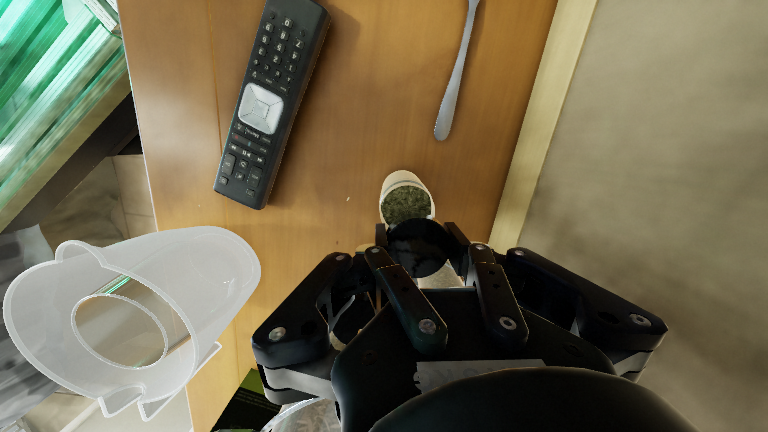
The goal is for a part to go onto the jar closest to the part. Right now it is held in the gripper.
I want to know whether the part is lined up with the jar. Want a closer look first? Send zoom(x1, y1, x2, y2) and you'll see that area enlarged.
zoom(350, 160, 520, 330)
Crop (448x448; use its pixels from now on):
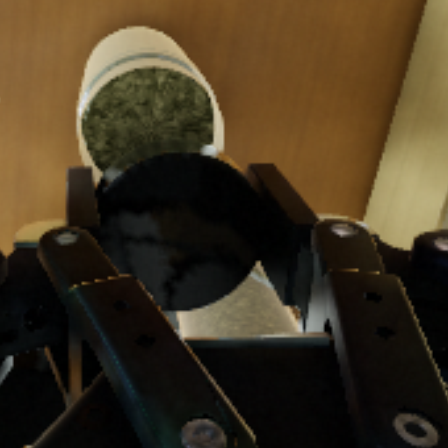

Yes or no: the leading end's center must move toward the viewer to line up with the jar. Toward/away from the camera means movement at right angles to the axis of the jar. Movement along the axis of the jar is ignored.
Yes

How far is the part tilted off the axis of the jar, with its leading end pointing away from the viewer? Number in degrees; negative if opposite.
-1
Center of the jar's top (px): [149, 131]
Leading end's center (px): [171, 216]
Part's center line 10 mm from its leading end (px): [176, 232]
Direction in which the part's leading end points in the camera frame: [-0.02, -0.30, 0.95]
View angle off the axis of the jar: 16 degrees
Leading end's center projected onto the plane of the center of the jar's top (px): [166, 200]
